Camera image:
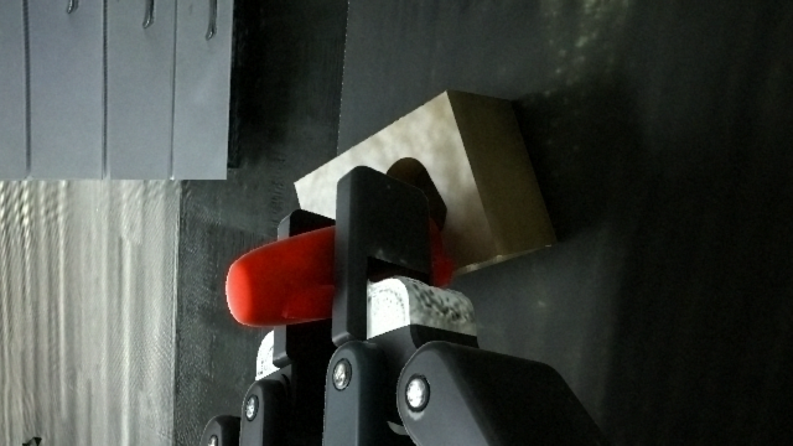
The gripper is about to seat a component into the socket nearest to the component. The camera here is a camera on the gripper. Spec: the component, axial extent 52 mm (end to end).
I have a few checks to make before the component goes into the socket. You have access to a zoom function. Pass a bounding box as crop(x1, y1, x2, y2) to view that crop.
crop(220, 96, 570, 446)
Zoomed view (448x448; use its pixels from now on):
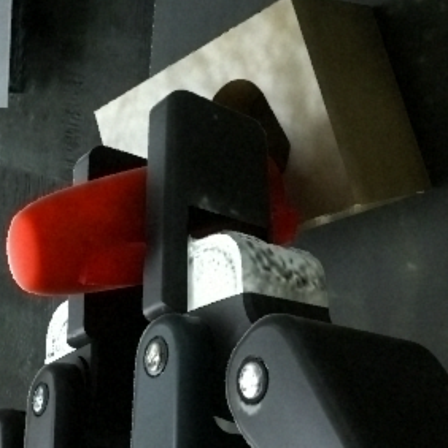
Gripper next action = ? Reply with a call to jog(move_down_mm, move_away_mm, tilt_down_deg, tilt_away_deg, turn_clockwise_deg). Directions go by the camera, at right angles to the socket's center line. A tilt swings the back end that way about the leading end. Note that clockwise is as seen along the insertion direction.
jog(-13.4, 3.7, -2, -5, 0)
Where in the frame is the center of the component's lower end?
(260, 204)
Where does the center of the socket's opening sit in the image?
(241, 139)
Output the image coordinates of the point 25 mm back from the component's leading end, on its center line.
(161, 226)
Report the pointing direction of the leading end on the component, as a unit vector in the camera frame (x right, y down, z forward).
[0.72, -0.11, 0.69]
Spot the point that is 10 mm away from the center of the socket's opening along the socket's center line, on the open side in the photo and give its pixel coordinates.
(208, 141)
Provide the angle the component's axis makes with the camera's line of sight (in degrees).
44
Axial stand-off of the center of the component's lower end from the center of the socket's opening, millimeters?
1 mm
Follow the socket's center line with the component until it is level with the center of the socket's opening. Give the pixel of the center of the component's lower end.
(264, 204)
